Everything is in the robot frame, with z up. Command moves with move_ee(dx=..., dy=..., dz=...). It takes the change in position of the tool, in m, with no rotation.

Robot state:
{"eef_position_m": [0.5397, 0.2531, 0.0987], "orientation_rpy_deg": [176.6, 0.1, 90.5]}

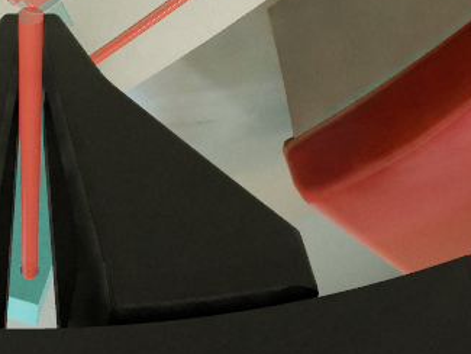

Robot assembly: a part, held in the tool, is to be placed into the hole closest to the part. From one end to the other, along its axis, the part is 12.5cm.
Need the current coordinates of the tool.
[0.5397, 0.2531, 0.0987]

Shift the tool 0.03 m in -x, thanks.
move_ee(dx=-0.0300, dy=0.0000, dz=0.0000)

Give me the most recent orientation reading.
[176.6, 0.1, 90.5]
